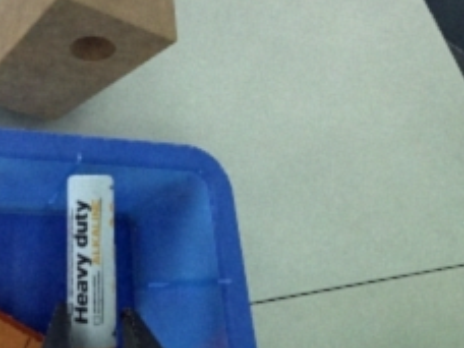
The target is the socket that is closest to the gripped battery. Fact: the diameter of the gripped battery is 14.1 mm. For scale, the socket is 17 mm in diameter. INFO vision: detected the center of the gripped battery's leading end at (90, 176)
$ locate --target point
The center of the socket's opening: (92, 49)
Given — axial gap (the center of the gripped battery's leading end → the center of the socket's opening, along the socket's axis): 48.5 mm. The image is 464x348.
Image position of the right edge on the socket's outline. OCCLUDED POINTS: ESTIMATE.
(115, 49)

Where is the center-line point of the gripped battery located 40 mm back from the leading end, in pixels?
(91, 313)

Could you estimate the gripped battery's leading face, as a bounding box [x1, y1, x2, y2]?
[68, 174, 112, 177]

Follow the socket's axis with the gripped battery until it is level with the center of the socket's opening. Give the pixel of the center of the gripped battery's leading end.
(91, 46)

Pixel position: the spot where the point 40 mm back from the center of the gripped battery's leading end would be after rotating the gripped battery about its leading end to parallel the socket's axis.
(88, 317)

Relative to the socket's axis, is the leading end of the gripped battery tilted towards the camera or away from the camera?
towards

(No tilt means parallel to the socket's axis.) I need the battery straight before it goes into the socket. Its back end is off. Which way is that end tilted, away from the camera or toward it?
Away from the camera.

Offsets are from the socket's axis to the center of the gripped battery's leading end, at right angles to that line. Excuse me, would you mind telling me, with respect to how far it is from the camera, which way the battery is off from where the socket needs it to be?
Too near the camera

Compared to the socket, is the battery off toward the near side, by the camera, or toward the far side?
Toward the near side, 2 mm.

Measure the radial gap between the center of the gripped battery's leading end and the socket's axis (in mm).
2 mm
